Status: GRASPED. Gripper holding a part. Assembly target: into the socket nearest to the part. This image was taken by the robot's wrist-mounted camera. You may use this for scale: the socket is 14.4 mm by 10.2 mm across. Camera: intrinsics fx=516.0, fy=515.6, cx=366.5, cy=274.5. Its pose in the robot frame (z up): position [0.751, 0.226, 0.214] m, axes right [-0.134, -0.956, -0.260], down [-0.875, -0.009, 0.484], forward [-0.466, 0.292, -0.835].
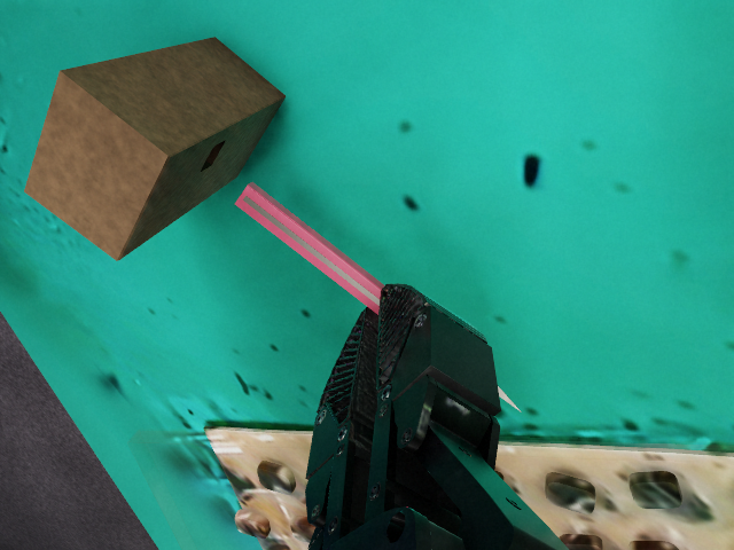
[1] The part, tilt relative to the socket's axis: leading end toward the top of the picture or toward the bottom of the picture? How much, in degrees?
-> 1° down
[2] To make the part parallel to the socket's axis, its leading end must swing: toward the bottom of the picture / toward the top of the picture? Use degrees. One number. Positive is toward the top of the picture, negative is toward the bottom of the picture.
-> +1
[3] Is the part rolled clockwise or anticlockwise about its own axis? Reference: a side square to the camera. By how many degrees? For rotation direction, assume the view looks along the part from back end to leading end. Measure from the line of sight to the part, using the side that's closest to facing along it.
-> 23° anticlockwise
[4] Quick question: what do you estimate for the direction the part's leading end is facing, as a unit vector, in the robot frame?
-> [0.70, 0.72, 0.01]
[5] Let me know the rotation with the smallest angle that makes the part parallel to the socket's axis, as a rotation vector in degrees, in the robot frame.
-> [0, 0, 0]
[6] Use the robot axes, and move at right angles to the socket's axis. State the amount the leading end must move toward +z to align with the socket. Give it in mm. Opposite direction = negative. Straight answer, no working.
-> -5.1
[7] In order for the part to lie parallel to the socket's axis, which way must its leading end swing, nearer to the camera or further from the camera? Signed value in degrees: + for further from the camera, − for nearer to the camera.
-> 0
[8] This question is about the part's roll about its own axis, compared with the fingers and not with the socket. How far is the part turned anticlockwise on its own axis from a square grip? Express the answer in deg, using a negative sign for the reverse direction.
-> -5
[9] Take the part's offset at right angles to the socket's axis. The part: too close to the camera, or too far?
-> Too close
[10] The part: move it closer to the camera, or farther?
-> Farther
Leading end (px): (243, 192)
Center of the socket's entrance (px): (212, 156)
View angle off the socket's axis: 76°
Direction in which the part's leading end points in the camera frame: [-0.78, -0.61, -0.12]
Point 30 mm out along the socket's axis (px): (271, 203)
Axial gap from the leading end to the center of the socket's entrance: 19.1 mm
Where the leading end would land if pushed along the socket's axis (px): (204, 162)
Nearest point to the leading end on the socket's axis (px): (250, 186)
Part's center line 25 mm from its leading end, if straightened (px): (292, 231)
